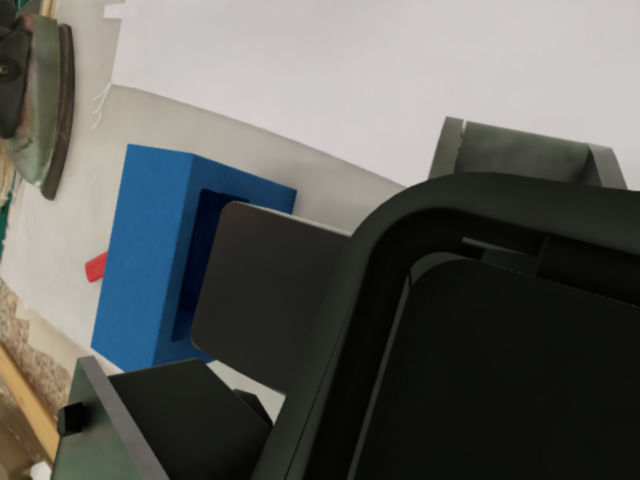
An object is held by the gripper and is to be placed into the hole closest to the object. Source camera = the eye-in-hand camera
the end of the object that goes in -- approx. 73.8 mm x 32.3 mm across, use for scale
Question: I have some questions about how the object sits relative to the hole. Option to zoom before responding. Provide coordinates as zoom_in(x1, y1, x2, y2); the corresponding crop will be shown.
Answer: zoom_in(140, 170, 400, 430)
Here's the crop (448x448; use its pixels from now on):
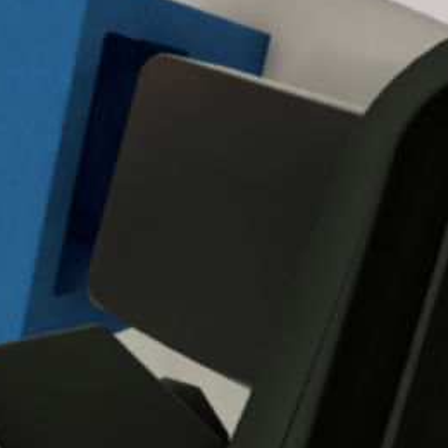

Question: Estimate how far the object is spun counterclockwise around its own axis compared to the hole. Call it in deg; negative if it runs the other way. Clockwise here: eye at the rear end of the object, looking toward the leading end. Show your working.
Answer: Across its leading end, its midline runs from (119, 276) to (175, 64)
Matched to the hole, that would run from (119, 276) to (174, 63)
So it's rolled about 0°
=> 0

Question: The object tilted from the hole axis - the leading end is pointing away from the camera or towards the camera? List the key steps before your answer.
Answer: If it were straight, the object would be seen about 49° from end-on
It's seen about 56° from end-on
Its rear end leans 56 - 49 = 7° away from the camera, so its leading end points towards the camera
=> Towards

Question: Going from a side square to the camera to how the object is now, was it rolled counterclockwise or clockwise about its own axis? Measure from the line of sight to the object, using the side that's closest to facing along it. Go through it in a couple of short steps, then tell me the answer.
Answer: Across its leading end, its midline runs from (119, 276) to (175, 64)
Square to the camera, that would run from (96, 280) to (192, 72)
So it's rolled about 18° counterclockwise
=> Counterclockwise

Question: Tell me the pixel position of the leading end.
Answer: (146, 172)

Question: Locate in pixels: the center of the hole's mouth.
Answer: (126, 165)

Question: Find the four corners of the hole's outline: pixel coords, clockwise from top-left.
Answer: (105, 30), (190, 51), (143, 273), (51, 298)

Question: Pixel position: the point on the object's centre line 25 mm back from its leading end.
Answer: (215, 200)

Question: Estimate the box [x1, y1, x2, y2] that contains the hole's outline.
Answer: [51, 30, 190, 298]

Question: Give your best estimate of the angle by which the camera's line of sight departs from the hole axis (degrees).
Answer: 47

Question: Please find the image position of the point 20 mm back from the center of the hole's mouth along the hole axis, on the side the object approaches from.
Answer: (175, 183)

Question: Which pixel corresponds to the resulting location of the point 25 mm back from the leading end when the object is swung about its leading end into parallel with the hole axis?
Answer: (211, 196)

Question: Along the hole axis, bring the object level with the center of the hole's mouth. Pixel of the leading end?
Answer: (126, 164)
